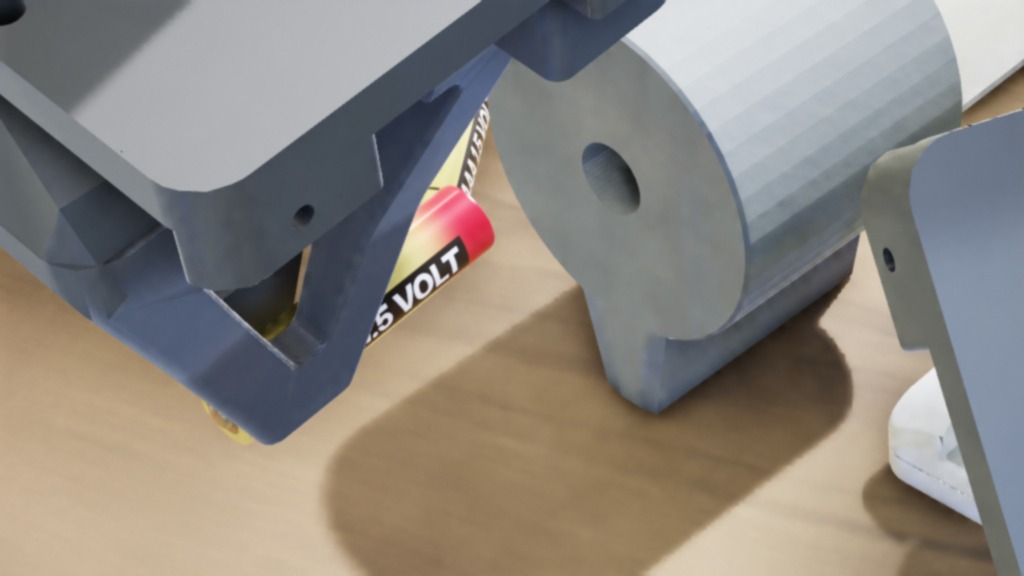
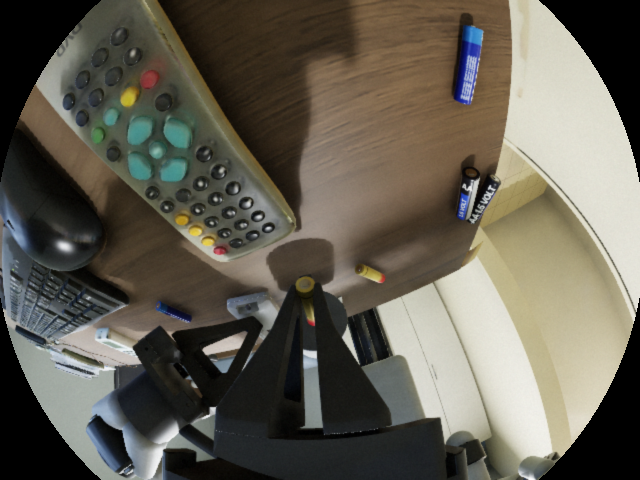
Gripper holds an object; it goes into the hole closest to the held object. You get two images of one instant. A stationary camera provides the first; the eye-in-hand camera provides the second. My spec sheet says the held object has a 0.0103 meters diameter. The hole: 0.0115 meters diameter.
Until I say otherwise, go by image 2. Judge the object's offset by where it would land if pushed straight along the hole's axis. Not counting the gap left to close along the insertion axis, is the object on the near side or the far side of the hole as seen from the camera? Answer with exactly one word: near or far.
near
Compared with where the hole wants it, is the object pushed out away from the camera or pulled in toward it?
Pulled in
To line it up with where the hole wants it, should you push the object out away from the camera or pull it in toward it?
Push out
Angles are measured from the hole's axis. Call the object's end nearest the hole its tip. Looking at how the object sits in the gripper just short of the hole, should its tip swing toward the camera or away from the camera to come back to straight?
Its tip should swing 8° away from the camera.
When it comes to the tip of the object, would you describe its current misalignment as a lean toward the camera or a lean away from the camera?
Toward
